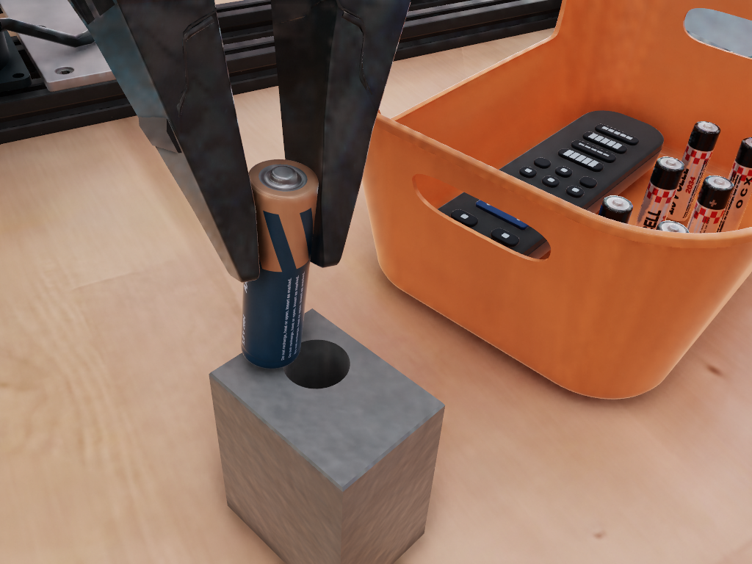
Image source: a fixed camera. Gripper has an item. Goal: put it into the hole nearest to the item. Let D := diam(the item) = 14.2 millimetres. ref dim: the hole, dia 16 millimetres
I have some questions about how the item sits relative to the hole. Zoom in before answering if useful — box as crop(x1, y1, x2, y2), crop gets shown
crop(130, 180, 450, 500)
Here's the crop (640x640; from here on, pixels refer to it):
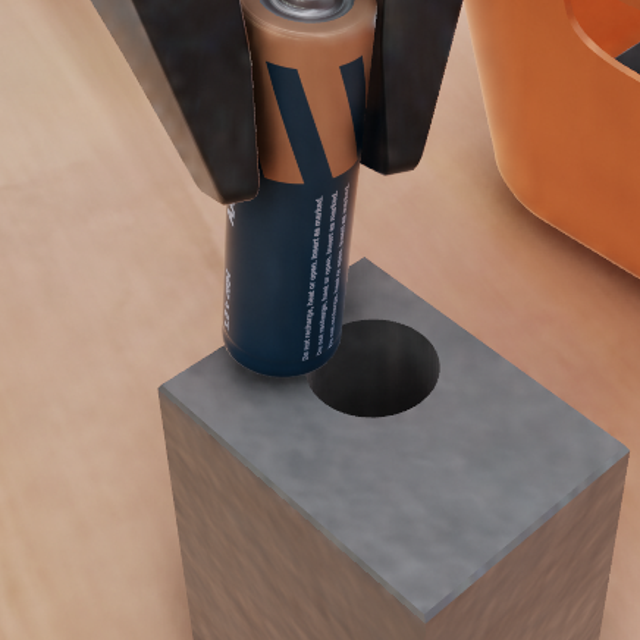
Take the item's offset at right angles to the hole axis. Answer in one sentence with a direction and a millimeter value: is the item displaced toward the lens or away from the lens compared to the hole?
It is displaced 4 mm away from the lens.
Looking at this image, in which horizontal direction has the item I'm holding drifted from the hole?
To the left.
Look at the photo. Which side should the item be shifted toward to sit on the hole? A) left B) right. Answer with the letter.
B
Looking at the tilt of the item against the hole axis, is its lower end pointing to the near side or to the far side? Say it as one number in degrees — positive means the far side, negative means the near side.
1
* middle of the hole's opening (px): (373, 366)
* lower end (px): (281, 336)
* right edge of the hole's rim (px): (439, 363)
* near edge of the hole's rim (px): (376, 417)
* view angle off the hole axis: 43°
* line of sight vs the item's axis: 43°
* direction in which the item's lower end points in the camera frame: [-0.14, 0.75, 0.65]
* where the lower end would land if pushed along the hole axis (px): (281, 343)
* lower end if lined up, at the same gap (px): (372, 359)
